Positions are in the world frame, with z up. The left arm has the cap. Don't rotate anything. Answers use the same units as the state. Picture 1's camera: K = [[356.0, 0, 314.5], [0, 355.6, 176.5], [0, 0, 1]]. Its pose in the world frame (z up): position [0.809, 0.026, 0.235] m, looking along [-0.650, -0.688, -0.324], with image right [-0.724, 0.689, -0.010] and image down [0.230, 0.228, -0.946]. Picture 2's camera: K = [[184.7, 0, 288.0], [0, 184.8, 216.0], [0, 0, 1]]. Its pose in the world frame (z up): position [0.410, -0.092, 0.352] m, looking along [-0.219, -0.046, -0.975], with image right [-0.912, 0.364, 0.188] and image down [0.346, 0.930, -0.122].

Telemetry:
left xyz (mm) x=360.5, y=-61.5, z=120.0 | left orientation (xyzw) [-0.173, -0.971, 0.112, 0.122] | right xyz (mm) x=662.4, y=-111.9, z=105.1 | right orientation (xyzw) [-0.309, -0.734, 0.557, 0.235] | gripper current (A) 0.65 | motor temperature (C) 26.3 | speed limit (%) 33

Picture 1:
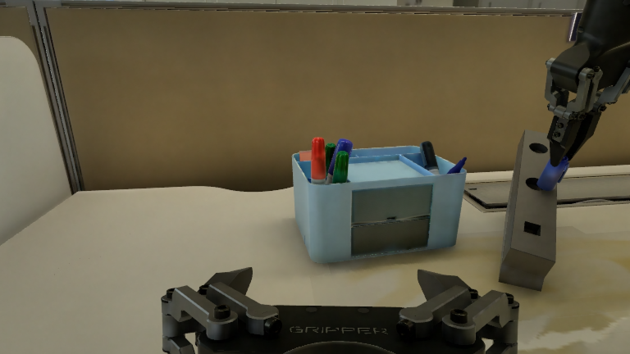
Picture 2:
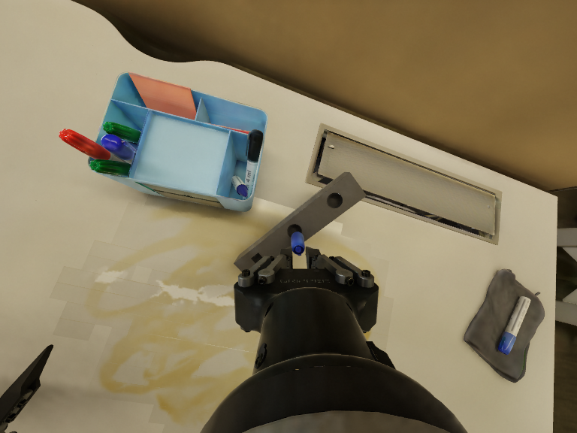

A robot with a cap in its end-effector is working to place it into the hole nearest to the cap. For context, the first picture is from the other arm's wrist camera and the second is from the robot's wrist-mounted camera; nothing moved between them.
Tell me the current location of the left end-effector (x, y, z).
x=360.5, y=-61.5, z=120.0
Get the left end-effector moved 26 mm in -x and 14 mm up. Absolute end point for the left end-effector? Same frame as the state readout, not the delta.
x=334.5, y=-61.5, z=134.0
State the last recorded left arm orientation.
[-0.173, -0.971, 0.112, 0.122]
